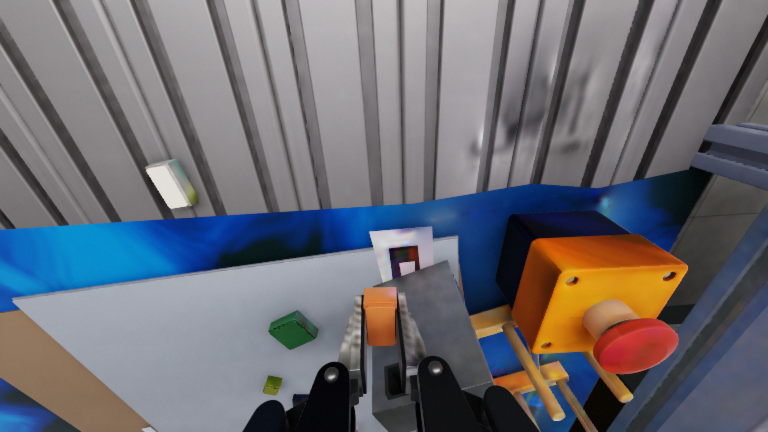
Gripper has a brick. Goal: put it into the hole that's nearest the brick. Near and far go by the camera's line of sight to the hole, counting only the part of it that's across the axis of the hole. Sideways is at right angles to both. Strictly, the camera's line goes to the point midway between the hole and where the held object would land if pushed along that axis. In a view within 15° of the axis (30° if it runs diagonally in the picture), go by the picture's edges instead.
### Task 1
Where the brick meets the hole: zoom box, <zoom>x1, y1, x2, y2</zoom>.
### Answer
<zoom>260, 252, 440, 432</zoom>
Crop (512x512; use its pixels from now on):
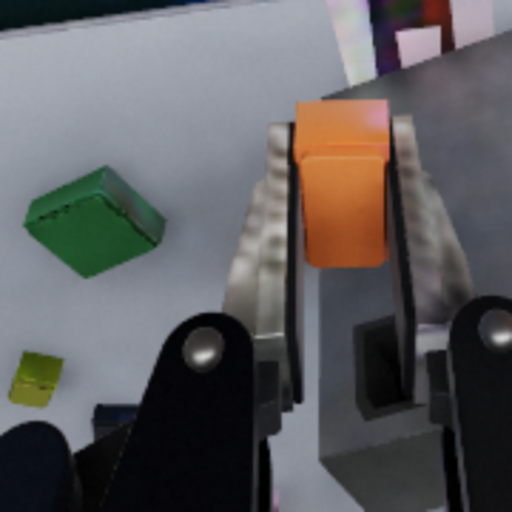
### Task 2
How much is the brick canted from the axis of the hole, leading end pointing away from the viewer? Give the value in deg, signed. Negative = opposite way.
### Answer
14
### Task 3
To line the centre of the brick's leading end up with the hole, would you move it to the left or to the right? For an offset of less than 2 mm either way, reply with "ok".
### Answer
left
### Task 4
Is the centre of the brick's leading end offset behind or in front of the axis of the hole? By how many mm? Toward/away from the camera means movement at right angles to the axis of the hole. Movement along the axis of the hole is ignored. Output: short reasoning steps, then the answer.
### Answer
Leading end at x=346, y=243, hole at x=410, y=356
Gap along the axis ≈ 36.9 mm
Pushed straight in, it lands at x=418, y=346
Its miss has a component of 1.9 px away from the viewer
Scale that way ≈ 4.38 px/mm
Offset = 1.9 / 4.38 = 0.4 mm
Final answer: 0.4 mm behind
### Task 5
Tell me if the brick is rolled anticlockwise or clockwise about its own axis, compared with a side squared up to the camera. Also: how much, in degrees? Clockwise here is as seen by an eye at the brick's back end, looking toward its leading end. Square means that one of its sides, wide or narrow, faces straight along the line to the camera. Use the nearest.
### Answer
1 degree clockwise
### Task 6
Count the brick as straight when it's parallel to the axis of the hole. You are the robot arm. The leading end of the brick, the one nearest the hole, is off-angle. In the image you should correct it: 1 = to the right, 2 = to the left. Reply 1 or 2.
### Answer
1
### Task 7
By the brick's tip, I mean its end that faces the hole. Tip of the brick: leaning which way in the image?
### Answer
Left
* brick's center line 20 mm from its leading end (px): x=343, y=172
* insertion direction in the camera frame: [0.41, 0.79, 0.46]
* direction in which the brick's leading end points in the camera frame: [0.02, 0.85, 0.53]
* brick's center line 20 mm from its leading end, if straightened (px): x=299, y=176
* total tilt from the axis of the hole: 23 degrees
